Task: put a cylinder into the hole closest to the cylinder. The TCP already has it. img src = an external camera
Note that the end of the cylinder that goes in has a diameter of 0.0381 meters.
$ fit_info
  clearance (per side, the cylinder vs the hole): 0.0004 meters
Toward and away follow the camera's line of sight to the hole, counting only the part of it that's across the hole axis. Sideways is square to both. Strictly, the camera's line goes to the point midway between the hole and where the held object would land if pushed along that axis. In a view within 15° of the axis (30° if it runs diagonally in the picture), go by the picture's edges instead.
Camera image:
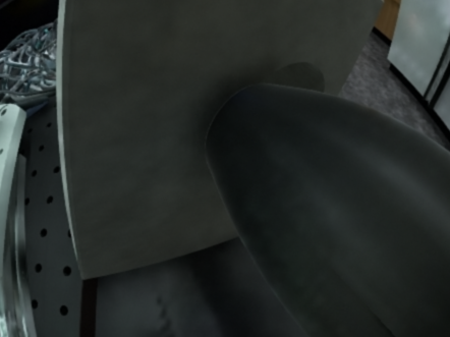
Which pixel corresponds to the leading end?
(244,129)
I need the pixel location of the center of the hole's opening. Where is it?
(279,119)
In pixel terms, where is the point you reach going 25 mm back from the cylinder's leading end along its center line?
(321,192)
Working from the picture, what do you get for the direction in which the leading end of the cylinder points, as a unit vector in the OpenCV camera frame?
[-0.45, -0.50, 0.74]
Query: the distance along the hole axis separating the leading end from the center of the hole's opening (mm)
4
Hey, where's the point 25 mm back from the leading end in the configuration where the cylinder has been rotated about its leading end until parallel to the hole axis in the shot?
(308,209)
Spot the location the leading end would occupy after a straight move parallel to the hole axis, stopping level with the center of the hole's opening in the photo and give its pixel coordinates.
(235,118)
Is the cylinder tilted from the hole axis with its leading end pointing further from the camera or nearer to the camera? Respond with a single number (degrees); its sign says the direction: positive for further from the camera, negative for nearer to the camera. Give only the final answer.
+5
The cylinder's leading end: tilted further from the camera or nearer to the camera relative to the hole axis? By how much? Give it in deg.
5° further
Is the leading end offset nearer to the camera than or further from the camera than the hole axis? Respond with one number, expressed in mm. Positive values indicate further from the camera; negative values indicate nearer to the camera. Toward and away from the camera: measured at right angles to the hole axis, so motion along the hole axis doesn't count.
-16
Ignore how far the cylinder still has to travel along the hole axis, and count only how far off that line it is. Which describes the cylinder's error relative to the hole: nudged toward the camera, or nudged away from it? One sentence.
It's nudged toward the camera.
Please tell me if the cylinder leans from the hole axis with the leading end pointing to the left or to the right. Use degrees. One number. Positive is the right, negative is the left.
-10
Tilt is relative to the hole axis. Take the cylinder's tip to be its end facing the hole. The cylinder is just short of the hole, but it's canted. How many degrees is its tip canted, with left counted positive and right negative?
+10°
